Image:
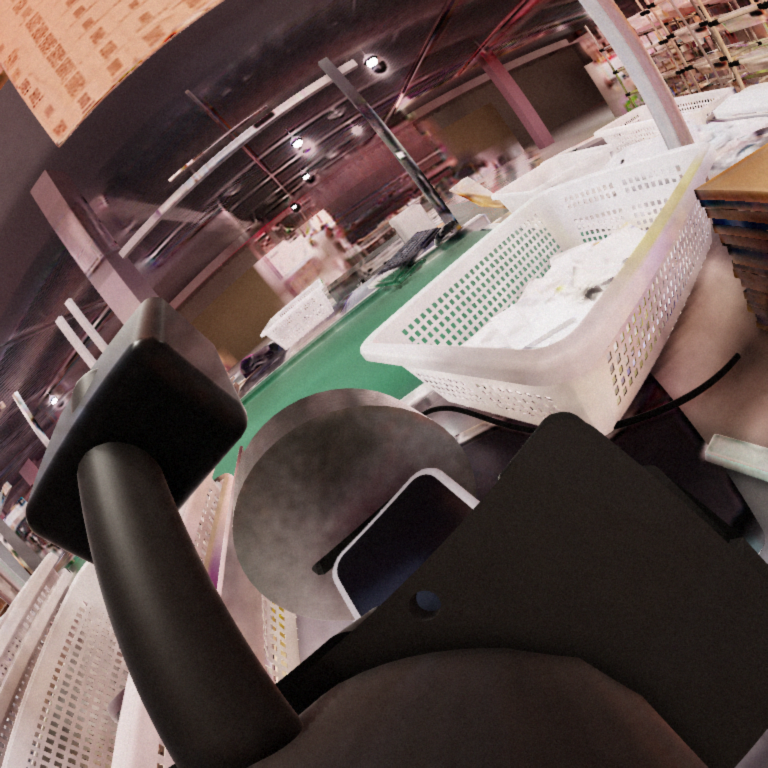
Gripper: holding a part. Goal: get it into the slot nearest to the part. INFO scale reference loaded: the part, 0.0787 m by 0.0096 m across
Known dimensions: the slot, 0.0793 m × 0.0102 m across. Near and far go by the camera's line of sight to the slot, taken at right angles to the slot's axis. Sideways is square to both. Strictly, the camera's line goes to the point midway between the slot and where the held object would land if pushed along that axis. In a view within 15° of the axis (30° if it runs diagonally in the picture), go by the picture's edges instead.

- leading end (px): x=379, y=518
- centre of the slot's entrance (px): x=364, y=530
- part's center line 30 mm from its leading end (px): x=408, y=553
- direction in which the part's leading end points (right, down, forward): [-0.45, -0.29, 0.84]
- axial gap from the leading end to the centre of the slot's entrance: 18.0 mm
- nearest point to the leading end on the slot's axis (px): x=374, y=547
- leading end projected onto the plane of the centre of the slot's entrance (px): x=368, y=502
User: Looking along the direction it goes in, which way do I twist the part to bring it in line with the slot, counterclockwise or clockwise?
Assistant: Twist it 6° clockwise.
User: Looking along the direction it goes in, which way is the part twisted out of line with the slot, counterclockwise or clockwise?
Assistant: It's twisted 6° counterclockwise out of line.
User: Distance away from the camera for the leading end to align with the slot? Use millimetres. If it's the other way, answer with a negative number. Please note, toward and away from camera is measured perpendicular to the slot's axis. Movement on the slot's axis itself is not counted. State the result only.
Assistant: 15.8
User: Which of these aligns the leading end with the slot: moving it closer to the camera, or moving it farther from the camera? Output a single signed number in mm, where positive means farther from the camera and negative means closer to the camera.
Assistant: 15.8
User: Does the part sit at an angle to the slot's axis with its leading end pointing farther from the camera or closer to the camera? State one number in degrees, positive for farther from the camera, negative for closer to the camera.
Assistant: -9
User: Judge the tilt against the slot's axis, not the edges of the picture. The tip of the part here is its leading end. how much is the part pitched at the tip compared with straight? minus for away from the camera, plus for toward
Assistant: +9°
